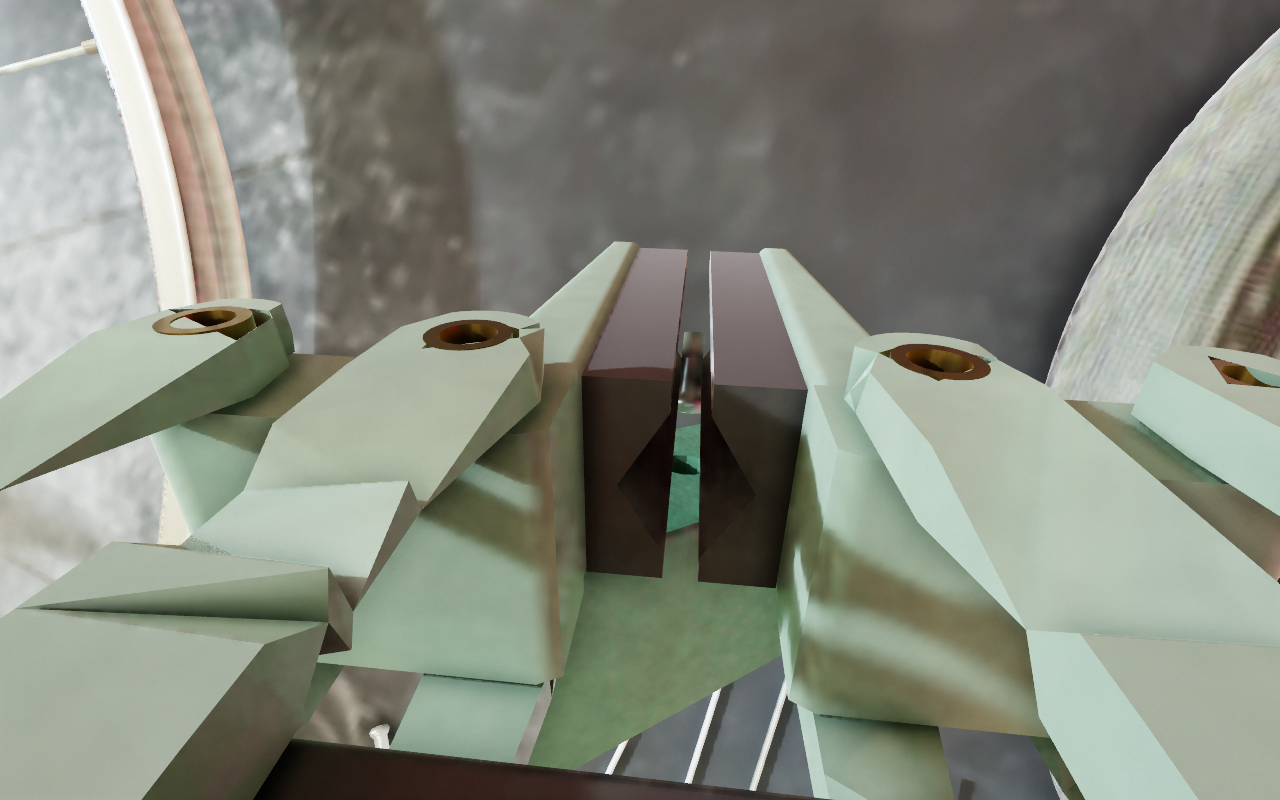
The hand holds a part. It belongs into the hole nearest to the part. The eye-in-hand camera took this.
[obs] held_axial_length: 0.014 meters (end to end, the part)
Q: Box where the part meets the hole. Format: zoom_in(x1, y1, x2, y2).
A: zoom_in(570, 320, 800, 550)
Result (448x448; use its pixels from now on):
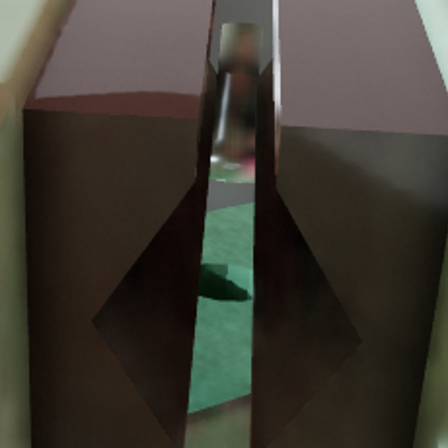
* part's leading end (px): (229, 181)
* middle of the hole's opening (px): (223, 281)
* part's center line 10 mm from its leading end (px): (239, 66)
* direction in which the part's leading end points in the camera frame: [-0.09, 0.99, -0.07]
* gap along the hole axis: 9.4 mm
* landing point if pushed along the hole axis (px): (220, 281)
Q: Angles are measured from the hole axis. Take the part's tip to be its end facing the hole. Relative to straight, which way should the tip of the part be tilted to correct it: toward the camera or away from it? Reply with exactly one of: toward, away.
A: away
